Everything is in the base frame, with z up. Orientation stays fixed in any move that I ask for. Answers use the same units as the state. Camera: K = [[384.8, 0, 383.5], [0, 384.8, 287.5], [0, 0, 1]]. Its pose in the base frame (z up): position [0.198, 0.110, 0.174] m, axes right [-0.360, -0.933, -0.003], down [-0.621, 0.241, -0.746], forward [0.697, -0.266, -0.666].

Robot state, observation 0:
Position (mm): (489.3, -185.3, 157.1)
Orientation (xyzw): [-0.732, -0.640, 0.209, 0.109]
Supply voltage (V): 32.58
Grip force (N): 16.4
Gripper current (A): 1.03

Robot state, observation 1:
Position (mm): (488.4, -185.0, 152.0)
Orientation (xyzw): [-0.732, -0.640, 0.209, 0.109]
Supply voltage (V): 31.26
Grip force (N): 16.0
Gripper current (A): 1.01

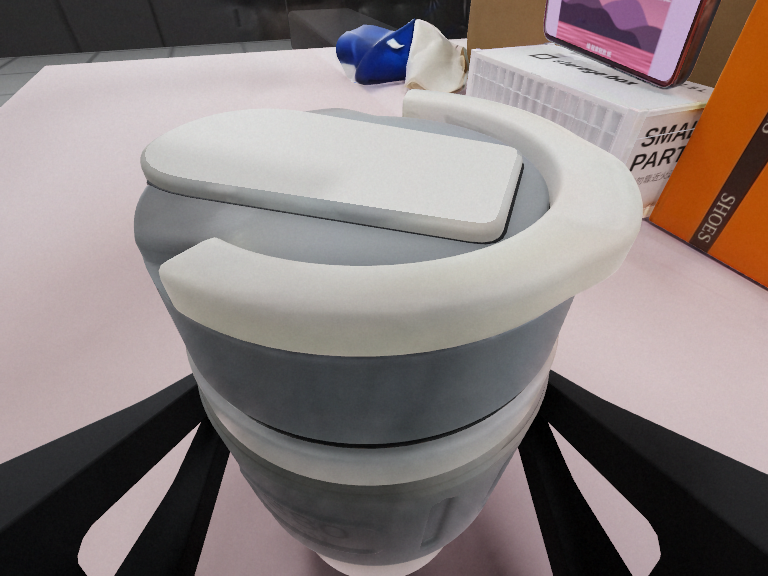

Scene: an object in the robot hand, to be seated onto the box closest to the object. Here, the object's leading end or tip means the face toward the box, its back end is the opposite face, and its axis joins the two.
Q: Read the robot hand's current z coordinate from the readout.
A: 152.0
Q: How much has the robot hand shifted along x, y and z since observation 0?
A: (-0.9, 0.3, -5.1)
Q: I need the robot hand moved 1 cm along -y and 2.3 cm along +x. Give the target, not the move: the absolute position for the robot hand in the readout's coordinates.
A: (511.4, -195.0, 152.0)
